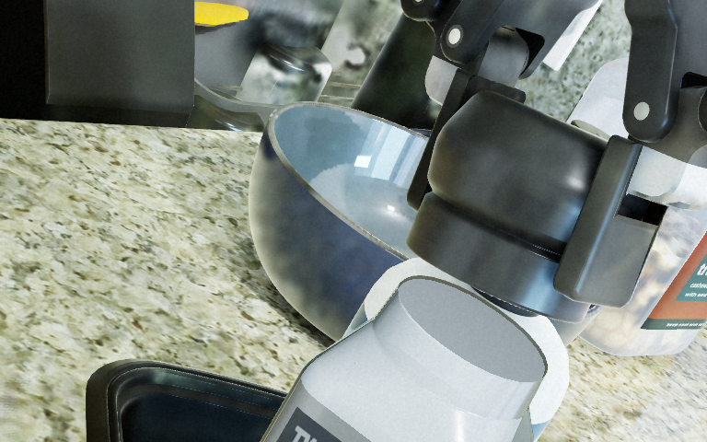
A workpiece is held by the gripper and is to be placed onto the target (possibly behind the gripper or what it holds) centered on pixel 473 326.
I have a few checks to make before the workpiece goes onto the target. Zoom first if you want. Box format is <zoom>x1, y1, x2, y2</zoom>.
<zoom>290, 62, 670, 442</zoom>
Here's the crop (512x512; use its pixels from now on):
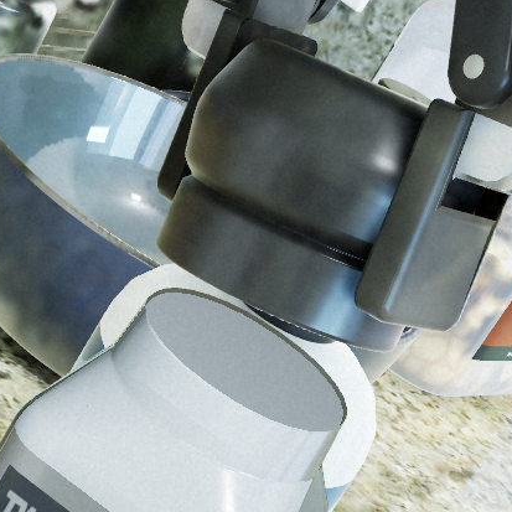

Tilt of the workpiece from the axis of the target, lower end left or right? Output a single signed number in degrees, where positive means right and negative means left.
8

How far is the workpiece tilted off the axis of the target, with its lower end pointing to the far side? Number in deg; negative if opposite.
-12

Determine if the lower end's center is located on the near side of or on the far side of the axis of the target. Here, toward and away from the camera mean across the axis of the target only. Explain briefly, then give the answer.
Lower end at (272, 296), target at (247, 356)
Gap along the axis ≈ 10.2 mm
Pushed straight on, it lands at (245, 341)
Its miss has a component of 11.5 px to the far side
Scale that way ≈ 2.0 px/mm
Offset = 11.5 / 2.0 = 5.8 mm
Answer: Far side

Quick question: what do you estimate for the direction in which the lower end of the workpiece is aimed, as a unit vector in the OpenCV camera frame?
[-0.39, 0.91, 0.14]

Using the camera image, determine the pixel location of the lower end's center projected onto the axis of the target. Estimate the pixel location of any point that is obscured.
(276, 311)
